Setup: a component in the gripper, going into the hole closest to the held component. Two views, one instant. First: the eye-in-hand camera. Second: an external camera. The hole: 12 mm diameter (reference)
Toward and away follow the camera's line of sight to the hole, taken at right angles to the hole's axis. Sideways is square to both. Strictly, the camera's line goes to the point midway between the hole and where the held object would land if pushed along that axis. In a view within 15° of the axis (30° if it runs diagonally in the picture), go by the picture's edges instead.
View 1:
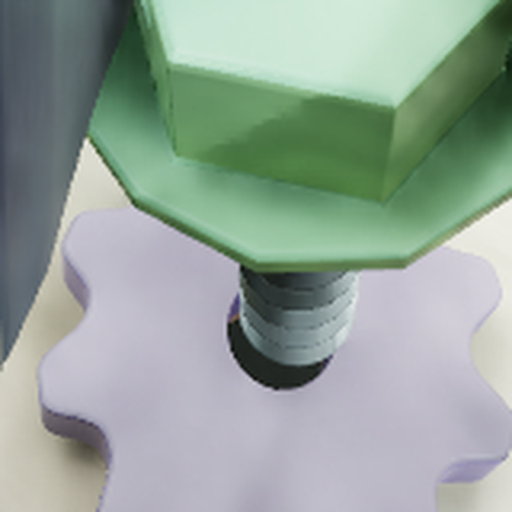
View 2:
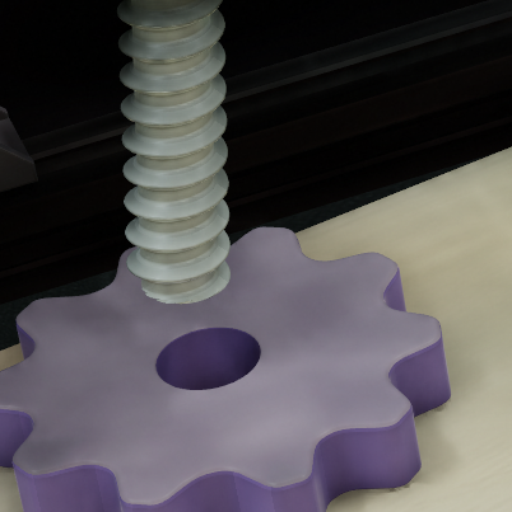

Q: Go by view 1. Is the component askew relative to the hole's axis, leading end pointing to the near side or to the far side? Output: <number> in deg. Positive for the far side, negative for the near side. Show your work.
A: Leading end at (291, 312)
30 mm back along its center line: (299, 155)
If it were straight, that would be at (343, 186)
The difference has a component of 9.6 px to the far side
At about 11.11 px/mm, that's 9.6 / 11.11 = 0.9 mm
Its top leans asin(0.9 / 30) = 2° that way, so its leading end points to the near side
So: -2
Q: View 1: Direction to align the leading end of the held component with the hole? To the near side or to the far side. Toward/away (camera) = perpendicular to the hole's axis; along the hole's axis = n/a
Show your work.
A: View 1: leading end at (291, 312), hole at (281, 329)
View 2: leading end at (183, 281), hole at (208, 357)
Let g be the gap along the axis, d the offset away from view 1's camera, and s the offset to the right in view 1
s ≈ 0.3 mm
In view 1 it looks 1.9 mm out along the axis: 0.33 g + 0.94 d = 1.9
In view 2 it looks 8.9 mm out along the axis: 0.82 g - 0.51 d - 0.27 s = 8.9
Solving: g = 10.0 mm, d = -1.5 mm
So: far side
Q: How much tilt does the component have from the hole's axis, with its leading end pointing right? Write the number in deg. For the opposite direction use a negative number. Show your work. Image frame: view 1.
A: Leading end at (291, 312)
30 mm back along its center line: (299, 155)
If it were straight, that would be at (343, 186)
The difference has a component of 53.1 px left
At about 12.23 px/mm, that's 53.1 / 12.23 = 4.3 mm
Its top leans asin(4.3 / 30) = 8° that way, so its leading end points right
So: 8
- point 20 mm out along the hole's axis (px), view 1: (309, 259)
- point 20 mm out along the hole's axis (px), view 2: (179, 213)
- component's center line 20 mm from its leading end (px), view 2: (179, 127)
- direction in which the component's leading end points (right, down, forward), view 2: [0.01, 0.87, 0.49]
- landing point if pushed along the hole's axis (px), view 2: (197, 353)
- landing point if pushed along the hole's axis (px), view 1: (278, 344)
